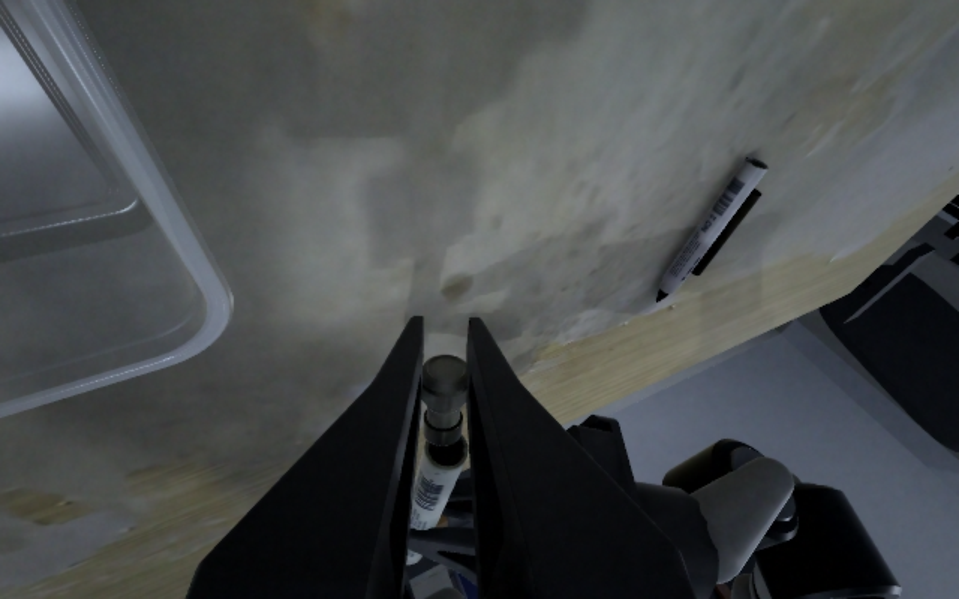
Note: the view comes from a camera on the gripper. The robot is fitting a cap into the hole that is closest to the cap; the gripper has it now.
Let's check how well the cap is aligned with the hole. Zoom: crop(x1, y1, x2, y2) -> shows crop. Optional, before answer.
crop(360, 340, 530, 510)
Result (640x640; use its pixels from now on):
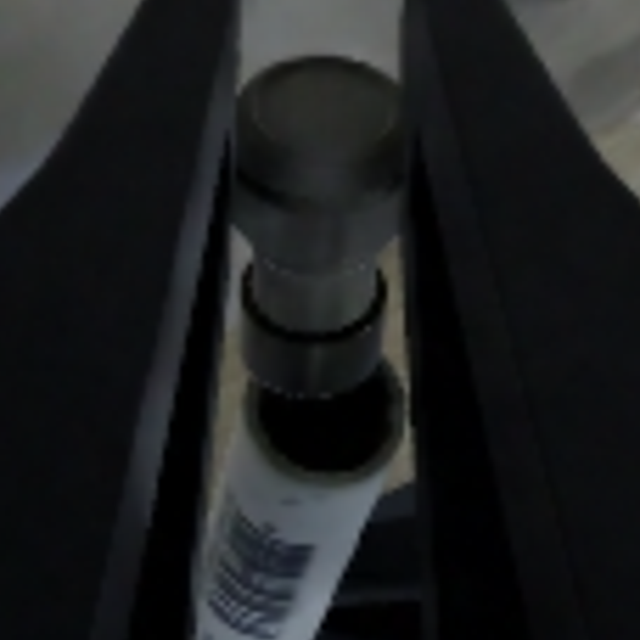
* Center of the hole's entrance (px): (326, 404)
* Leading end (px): (310, 344)
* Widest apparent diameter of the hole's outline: 139 px
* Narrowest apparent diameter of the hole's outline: 130 px
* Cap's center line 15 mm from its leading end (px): (318, 203)
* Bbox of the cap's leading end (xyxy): [237, 290, 382, 401]
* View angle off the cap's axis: 43 deg
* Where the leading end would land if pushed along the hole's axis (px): (284, 422)
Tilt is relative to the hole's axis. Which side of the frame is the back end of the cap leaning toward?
Left
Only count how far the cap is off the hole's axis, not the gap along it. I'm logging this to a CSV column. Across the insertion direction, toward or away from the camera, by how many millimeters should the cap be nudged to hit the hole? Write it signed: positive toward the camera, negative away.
-2.8
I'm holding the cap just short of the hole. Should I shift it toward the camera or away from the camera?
I should shift it away from the camera.
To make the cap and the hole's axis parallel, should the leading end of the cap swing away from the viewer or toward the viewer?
Away
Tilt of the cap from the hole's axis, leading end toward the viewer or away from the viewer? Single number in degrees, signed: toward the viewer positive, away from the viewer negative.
+13
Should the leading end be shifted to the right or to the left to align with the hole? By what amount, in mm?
Right, 3.0 mm
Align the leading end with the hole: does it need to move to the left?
No
